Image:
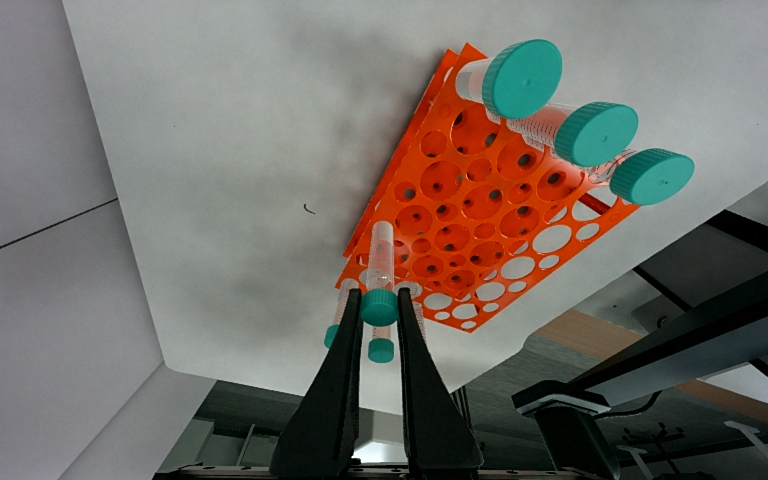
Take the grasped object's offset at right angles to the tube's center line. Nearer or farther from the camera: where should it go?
nearer
